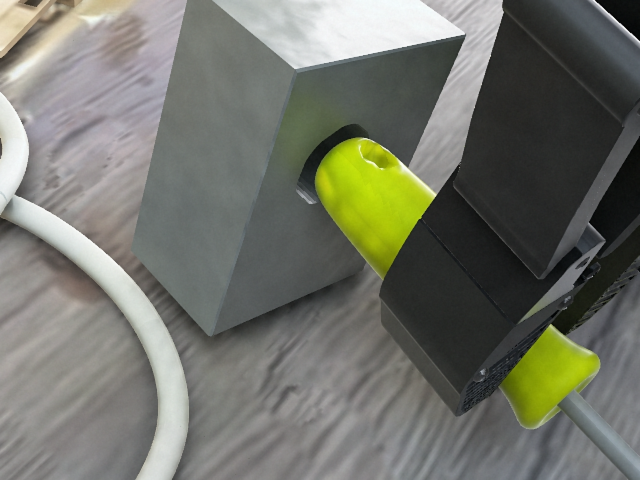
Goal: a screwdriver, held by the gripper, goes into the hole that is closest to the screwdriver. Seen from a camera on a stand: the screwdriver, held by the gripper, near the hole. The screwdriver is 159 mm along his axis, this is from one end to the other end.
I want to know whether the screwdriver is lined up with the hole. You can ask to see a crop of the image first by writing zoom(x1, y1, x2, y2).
zoom(250, 70, 430, 250)
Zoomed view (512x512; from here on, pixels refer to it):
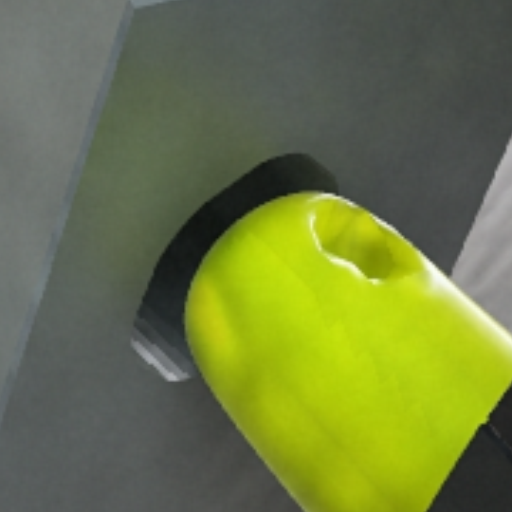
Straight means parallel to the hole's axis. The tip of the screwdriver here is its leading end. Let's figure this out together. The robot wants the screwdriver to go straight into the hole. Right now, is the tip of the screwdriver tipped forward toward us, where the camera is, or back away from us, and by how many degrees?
Forward toward us, 4 degrees.
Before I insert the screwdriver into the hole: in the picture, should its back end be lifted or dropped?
Lifted
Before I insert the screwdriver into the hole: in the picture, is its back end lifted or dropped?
Dropped
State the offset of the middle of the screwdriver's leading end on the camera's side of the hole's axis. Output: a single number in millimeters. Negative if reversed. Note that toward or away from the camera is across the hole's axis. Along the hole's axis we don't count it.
4.0
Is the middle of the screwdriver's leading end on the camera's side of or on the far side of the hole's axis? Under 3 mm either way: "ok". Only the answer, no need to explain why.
camera's side
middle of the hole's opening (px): [236, 269]
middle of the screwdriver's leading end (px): [239, 244]
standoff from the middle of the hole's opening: 0.6 mm
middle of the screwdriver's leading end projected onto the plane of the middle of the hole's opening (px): [235, 241]
